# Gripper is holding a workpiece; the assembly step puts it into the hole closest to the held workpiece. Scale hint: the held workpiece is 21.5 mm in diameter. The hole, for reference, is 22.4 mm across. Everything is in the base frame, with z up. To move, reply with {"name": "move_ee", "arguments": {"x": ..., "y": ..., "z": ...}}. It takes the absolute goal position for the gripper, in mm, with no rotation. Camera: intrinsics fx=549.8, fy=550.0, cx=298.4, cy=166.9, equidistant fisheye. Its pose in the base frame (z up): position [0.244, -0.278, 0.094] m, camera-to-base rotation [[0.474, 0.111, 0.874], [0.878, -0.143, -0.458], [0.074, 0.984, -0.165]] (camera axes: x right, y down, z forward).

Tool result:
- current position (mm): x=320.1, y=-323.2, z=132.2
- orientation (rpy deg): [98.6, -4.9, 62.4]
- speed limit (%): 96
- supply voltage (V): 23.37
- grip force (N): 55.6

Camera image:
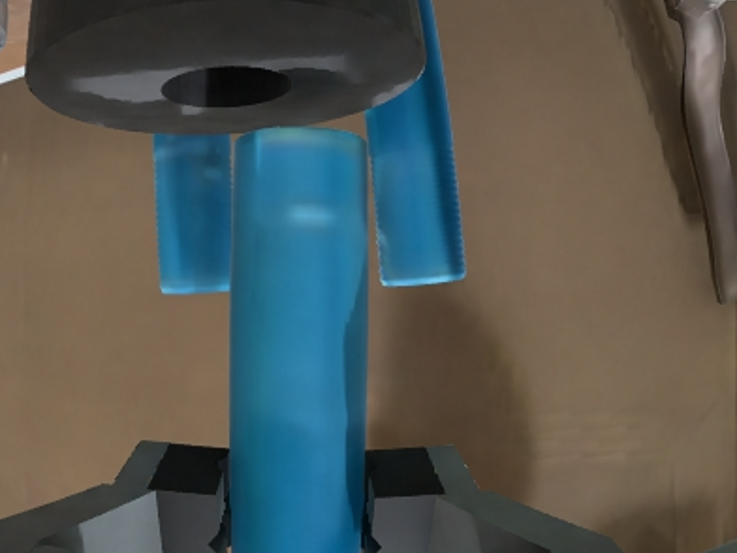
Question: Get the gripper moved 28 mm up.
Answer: {"name": "move_ee", "arguments": {"x": 320.1, "y": -323.2, "z": 160.2}}

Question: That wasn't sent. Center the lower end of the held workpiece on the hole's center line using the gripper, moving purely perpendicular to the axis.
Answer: {"name": "move_ee", "arguments": {"x": 316.4, "y": -334.6, "z": 132.2}}
